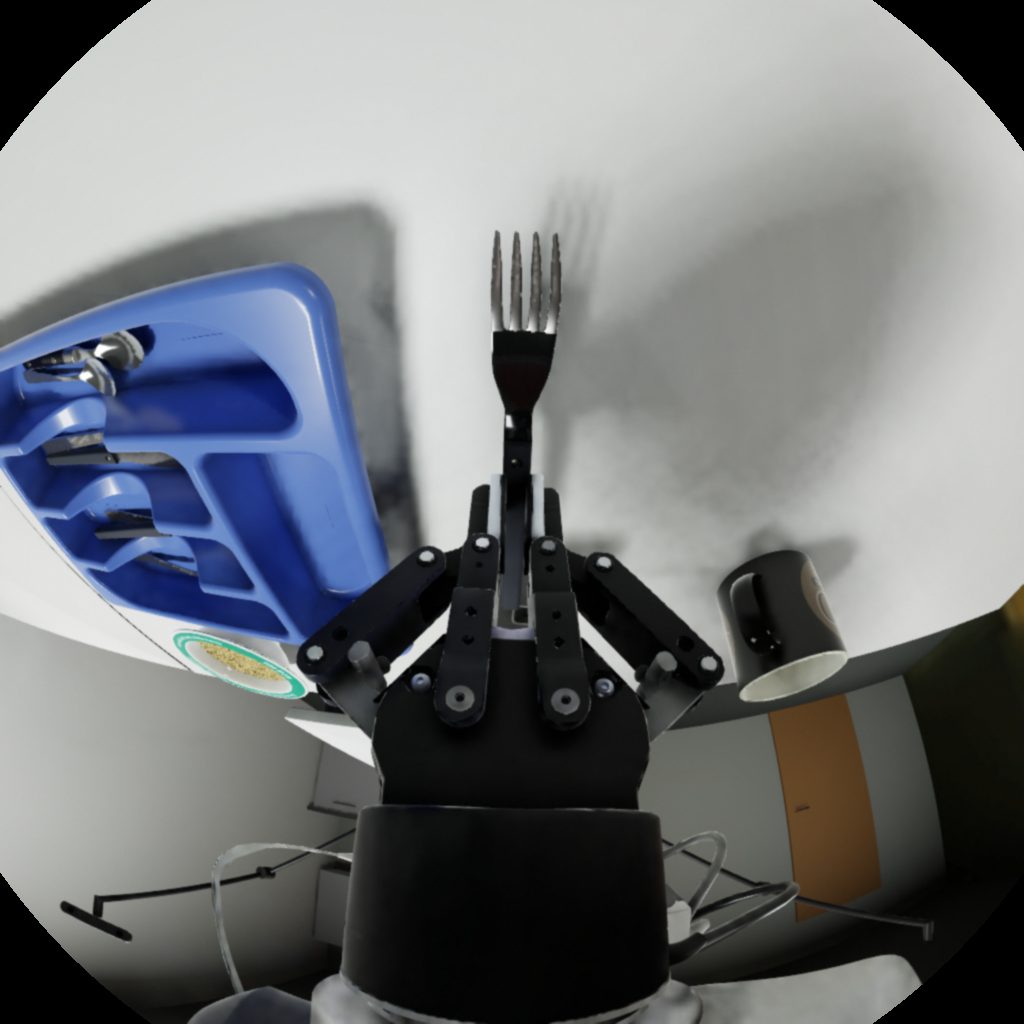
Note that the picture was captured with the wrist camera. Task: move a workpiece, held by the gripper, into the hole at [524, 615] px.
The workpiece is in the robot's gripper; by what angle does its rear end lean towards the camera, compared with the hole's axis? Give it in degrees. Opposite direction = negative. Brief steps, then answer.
If it were straight, the workpiece would be seen about 31° from end-on
It's seen about 35° from end-on
Its rear end leans 35 - 31 = 4° farther from the camera, so its leading end points closer to the camera
Final answer: -4
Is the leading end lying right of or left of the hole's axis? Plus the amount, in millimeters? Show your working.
Leading end at (511, 604), hole at (524, 615)
Gap along the axis ≈ 15.0 mm
Pushed straight in, it lands at (510, 617)
Its miss has a component of 13.4 px left
Scale that way ≈ 1.67 px/mm
Offset = 13.4 / 1.67 = 8.0 mm
Final answer: 8.0 mm left
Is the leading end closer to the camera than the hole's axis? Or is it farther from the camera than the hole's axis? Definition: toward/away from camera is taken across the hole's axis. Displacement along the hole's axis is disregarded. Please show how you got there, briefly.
Leading end at (511, 604), hole at (524, 615)
Gap along the axis ≈ 15.0 mm
Pushed straight in, it lands at (510, 617)
Its miss has a component of 2.7 px closer to the camera
Scale that way ≈ 1.44 px/mm
Offset = 2.7 / 1.44 = 1.9 mm
Final answer: closer
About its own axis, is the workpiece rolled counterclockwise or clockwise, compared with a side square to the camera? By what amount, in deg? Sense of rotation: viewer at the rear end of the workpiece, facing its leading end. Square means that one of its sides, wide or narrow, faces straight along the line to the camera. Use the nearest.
3° clockwise
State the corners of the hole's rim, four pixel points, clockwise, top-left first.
(515, 606), (534, 608), (533, 624), (513, 622)
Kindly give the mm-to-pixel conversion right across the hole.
1.7
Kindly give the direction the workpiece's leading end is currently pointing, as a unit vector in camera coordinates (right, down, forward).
[-0.03, 0.73, 0.68]
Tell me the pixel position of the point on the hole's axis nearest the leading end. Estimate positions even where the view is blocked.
(525, 602)
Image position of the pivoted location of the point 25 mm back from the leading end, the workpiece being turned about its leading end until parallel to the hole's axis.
(512, 579)
